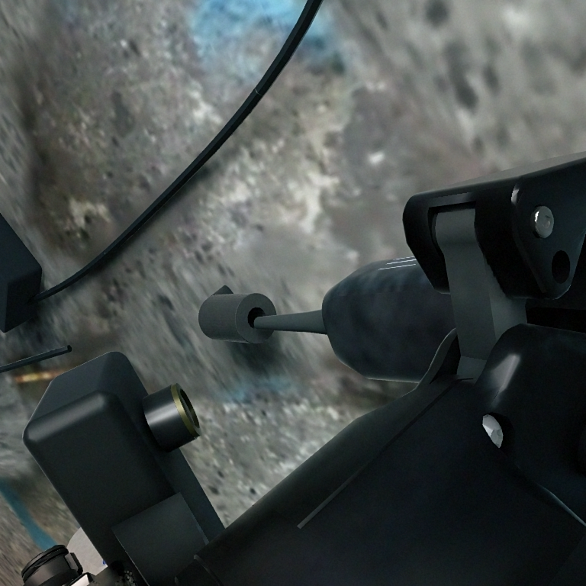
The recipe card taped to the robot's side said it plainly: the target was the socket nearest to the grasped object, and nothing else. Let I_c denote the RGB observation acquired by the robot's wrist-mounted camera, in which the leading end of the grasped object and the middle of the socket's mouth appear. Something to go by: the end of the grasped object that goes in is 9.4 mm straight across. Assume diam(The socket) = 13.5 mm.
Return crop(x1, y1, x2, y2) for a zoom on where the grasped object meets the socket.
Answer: crop(230, 260, 330, 360)
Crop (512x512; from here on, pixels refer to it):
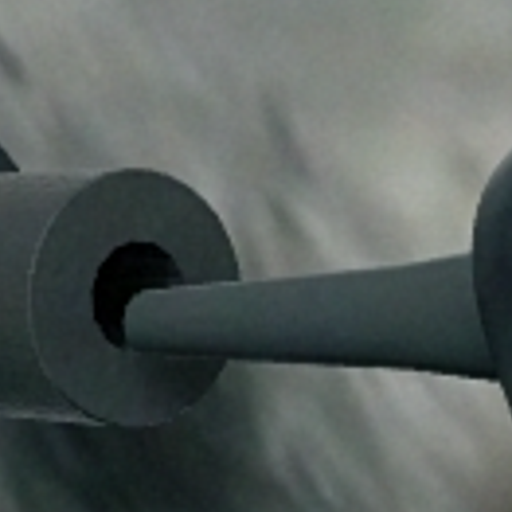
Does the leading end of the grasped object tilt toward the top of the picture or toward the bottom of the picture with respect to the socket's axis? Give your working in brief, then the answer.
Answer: Leading end at (149, 323)
50 mm back along its center line: (464, 315)
If it were straight, that would be at (437, 335)
The difference has a component of 20.4 px toward the top of the picture
At about 10.05 px/mm, that's 20.4 / 10.05 = 2.0 mm
Its back end leans asin(2.0 / 50) = 2° that way, so its leading end points toward the bottom of the picture
So: Down
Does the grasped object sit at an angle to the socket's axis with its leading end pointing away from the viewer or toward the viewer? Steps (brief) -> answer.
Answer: If it were straight, the grasped object would be seen about 35° from end-on
It's seen about 39° from end-on
Its back end leans 39 - 35 = 4° away from the viewer, so its leading end points toward the viewer
So: Toward
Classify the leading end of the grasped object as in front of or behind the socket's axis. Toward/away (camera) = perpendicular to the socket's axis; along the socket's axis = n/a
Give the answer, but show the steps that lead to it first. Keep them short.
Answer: Leading end at (149, 323), socket at (139, 297)
Gap along the axis ≈ 6.6 mm
Pushed straight in, it lands at (117, 322)
Its miss has a component of 21.6 px toward the viewer
Scale that way ≈ 7.09 px/mm
Offset = 21.6 / 7.09 = 3.0 mm
So: In front
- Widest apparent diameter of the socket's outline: 114 px
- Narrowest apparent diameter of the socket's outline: 93 px
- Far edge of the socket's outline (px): (186, 299)
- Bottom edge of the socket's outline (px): (137, 355)
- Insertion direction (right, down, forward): [-0.62, 0.02, 0.78]
